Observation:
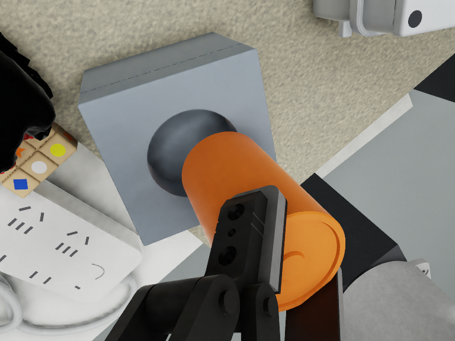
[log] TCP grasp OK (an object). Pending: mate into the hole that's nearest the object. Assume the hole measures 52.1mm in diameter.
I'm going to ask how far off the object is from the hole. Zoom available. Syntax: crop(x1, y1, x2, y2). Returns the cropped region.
crop(120, 10, 390, 280)
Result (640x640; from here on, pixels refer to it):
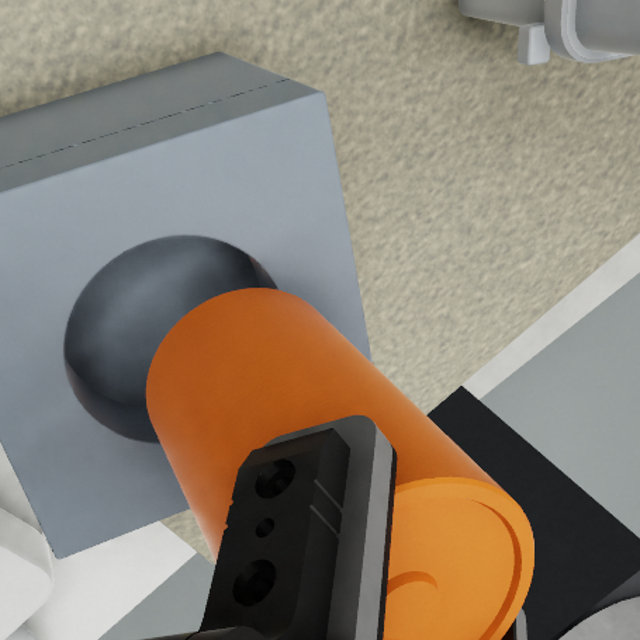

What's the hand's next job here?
Shift the object 14.8 mm left and 10.6 mm up in the image. Then push it straight in.

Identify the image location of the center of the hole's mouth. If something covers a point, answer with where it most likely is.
x=179, y=345

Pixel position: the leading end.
x=244, y=381

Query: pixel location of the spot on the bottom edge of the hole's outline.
x=184, y=442

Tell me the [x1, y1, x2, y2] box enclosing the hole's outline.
[64, 236, 286, 443]

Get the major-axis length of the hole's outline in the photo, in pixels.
228

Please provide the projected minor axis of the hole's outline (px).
201

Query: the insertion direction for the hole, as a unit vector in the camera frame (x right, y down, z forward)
[-0.31, -0.44, 0.84]

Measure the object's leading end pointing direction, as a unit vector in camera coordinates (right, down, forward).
[-0.33, -0.45, 0.83]

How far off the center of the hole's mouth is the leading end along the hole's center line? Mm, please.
2.5 mm

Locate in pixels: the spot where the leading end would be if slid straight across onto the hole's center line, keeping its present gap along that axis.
x=182, y=350

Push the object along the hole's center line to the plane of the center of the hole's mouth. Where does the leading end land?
x=241, y=377

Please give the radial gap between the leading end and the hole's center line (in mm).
18.2
